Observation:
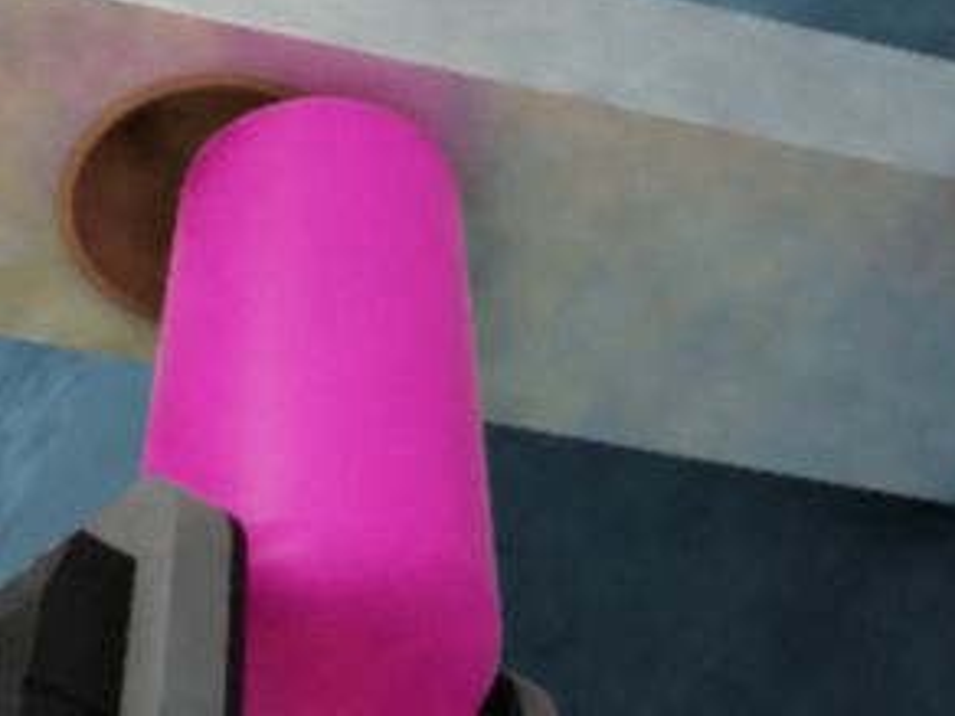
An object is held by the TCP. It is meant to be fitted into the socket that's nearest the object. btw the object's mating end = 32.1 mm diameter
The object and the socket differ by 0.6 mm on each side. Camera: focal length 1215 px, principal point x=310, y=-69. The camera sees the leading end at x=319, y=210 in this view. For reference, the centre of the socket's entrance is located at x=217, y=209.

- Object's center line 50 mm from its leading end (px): x=333, y=648
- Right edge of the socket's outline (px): x=362, y=210
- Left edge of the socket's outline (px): x=71, y=209
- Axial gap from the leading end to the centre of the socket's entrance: 1.8 mm
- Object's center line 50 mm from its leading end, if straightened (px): x=341, y=617
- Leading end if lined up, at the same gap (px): x=216, y=219
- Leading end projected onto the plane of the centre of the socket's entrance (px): x=319, y=200

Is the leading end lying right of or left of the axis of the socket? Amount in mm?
Right, 11.7 mm

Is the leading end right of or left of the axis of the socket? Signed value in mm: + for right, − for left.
11.7

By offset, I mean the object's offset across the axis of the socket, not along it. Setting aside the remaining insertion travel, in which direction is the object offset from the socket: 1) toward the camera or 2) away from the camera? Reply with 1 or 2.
1

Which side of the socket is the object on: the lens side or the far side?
the lens side

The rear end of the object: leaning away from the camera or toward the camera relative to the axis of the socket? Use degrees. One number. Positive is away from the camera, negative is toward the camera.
4.2
